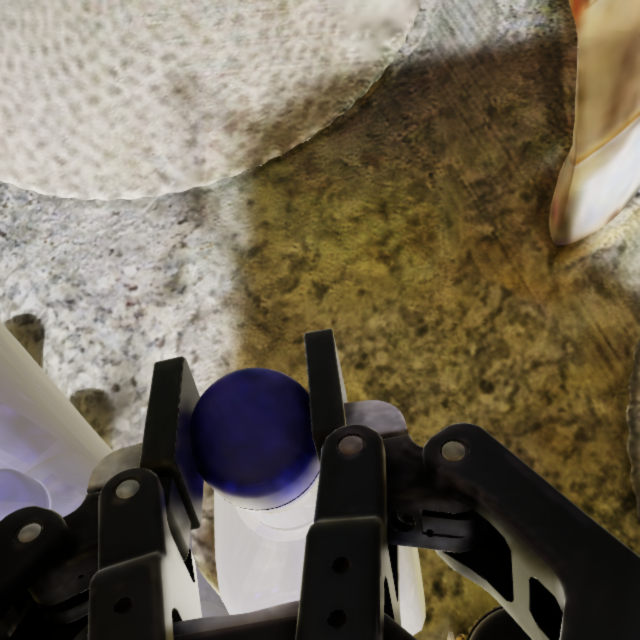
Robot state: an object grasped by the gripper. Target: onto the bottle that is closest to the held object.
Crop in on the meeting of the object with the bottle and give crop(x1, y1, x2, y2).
crop(140, 330, 350, 540)
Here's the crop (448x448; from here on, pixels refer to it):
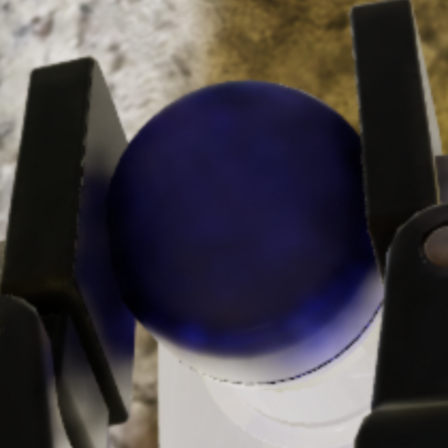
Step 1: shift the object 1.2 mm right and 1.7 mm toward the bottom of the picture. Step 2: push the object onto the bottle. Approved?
No. Tilt the object's top 3.3° toward the top of the picture, pivoting on its bottom. Then make that move, and guide it straight on.
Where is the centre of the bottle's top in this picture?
(286, 279)
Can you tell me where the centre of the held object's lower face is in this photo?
(267, 253)
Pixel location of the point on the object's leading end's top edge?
(270, 125)
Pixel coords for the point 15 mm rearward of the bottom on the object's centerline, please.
(242, 220)
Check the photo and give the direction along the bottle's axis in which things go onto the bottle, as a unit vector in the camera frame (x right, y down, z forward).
[0.14, 0.45, 0.88]
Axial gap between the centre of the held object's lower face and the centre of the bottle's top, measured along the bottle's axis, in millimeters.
5.0 mm
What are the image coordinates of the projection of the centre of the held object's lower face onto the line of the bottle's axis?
(277, 266)
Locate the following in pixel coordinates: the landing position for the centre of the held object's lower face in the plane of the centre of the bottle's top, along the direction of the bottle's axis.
(276, 265)
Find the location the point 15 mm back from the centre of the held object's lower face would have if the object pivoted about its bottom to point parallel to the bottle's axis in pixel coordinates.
(238, 212)
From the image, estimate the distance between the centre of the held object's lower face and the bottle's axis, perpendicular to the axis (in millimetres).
2.1
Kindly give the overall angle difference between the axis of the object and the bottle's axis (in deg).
3.8
